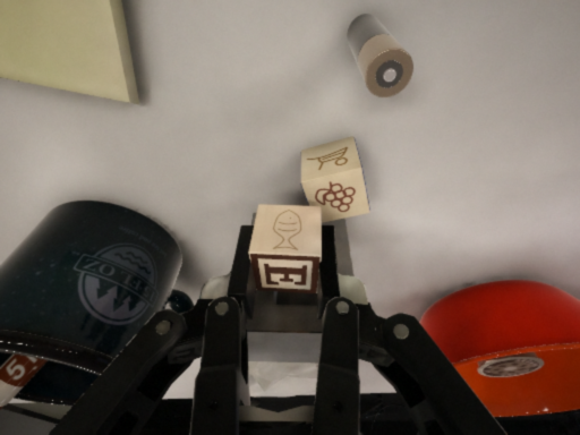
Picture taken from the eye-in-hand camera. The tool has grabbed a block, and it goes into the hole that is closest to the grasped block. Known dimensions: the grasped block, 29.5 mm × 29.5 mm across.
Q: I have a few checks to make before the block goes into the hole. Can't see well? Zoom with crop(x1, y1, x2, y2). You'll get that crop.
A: crop(190, 190, 350, 350)
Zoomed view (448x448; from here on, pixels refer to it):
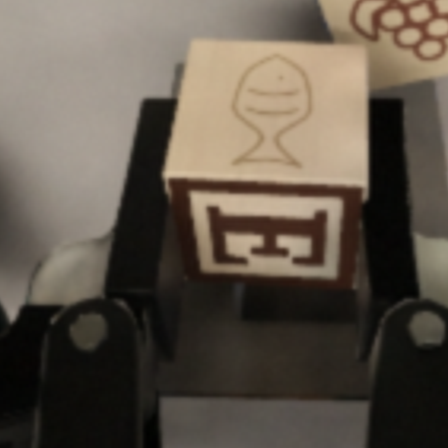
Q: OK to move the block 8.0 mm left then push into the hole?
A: No. That move goes the wrong way. Shift the block 8.0 mm right. Then slide it straight in.
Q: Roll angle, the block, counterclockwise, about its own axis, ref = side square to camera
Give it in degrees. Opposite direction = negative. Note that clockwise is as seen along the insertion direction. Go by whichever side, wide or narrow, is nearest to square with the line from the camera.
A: -5
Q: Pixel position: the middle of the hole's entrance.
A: (319, 247)
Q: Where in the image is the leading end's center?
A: (275, 214)
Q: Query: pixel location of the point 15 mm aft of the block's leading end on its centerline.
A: (273, 162)
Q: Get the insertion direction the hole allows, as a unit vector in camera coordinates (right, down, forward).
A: [0.02, 0.72, 0.70]
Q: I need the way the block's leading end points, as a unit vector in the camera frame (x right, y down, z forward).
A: [0.01, 0.70, 0.71]
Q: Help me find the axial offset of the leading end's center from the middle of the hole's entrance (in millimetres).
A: 11.4 mm
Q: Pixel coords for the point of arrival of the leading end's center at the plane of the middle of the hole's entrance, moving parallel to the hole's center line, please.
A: (277, 250)
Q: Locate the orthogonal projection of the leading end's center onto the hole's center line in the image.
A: (319, 211)
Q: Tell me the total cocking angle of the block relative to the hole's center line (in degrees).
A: 1°
